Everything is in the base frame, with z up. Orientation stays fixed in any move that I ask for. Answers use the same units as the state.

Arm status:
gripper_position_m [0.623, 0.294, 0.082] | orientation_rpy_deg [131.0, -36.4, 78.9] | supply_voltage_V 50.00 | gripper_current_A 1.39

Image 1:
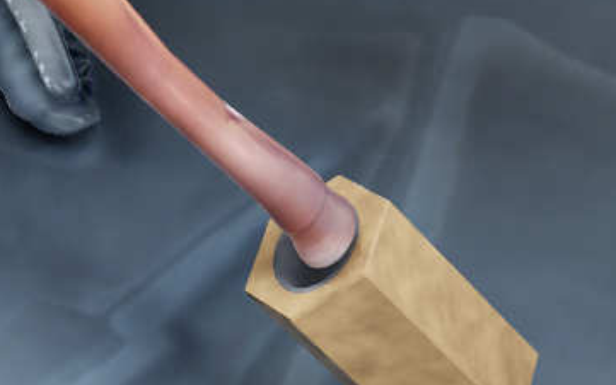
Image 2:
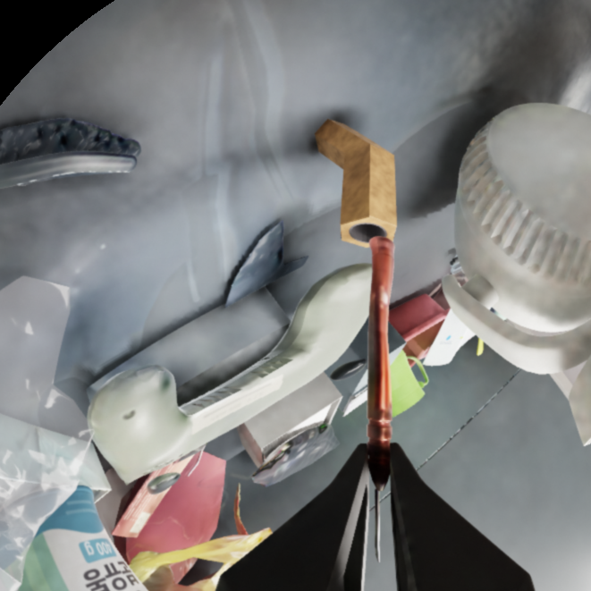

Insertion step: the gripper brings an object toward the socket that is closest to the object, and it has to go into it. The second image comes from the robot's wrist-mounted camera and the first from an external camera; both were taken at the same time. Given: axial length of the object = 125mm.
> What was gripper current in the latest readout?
1.39 A

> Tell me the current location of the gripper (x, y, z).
[0.623, 0.294, 0.082]
